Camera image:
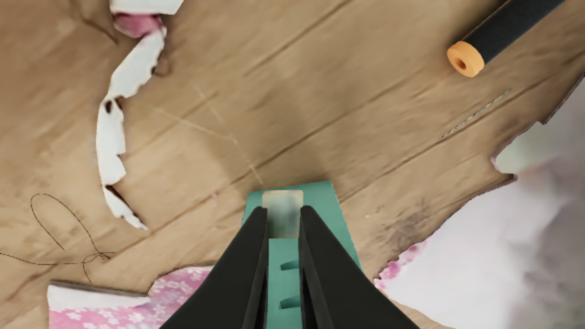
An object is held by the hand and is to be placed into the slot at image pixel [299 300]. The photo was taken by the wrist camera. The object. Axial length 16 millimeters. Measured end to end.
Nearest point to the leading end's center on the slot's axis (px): (282, 216)
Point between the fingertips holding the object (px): (283, 222)
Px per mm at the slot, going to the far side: 2.3
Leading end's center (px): (282, 236)

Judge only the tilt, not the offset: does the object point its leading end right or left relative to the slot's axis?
Left

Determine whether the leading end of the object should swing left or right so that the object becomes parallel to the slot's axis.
Right
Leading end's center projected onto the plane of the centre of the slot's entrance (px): (300, 326)
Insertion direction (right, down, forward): [0.15, 0.91, 0.39]

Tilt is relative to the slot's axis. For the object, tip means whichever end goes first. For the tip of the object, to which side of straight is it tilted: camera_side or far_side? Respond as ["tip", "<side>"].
["tip", "far_side"]

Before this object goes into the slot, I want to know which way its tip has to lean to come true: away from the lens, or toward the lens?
Toward the lens

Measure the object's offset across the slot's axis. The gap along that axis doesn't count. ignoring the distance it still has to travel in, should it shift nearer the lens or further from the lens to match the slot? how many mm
further from the lens, 10 mm

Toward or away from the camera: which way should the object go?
Away from the camera
